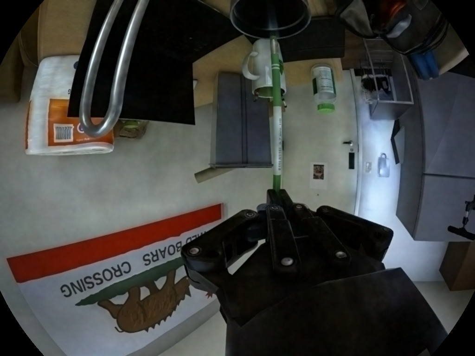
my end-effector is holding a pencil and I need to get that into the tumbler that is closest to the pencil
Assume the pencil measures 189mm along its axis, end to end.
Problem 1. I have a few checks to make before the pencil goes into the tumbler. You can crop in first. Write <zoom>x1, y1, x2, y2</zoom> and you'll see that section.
<zoom>190, 0, 350, 160</zoom>
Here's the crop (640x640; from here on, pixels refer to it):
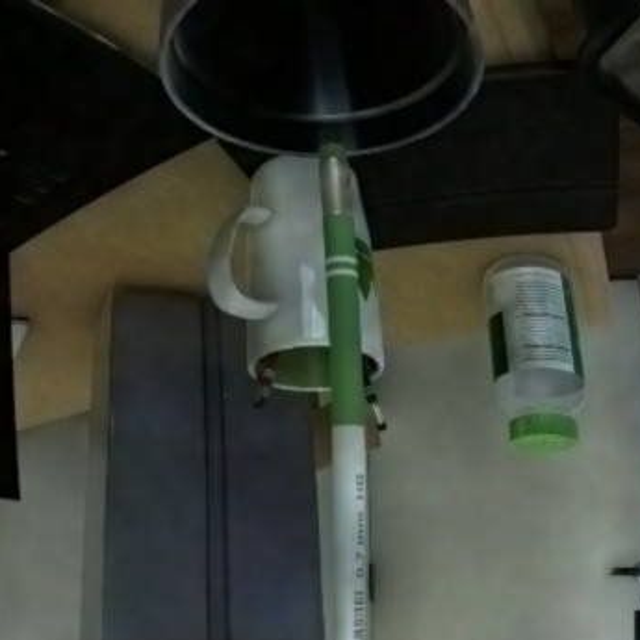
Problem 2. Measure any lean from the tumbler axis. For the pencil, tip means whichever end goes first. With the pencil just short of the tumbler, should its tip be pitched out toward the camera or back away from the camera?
Back away from the camera
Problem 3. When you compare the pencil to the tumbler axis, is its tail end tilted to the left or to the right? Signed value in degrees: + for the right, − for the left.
-1
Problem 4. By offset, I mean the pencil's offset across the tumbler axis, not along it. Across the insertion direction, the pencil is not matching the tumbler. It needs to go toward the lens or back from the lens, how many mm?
Back from the lens, 1.5 mm.
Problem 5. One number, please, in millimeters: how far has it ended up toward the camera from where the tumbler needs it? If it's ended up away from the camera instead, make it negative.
+1.5 mm
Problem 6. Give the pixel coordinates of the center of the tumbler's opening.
(322, 70)
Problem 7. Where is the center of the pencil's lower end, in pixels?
(332, 147)
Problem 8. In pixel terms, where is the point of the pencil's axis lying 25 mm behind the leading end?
(339, 241)
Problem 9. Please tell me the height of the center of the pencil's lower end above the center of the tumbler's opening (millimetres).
28.0
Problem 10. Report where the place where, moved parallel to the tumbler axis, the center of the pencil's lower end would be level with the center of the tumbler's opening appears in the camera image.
(322, 66)
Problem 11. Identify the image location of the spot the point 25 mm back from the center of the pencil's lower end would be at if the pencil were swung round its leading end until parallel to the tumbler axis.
(340, 233)
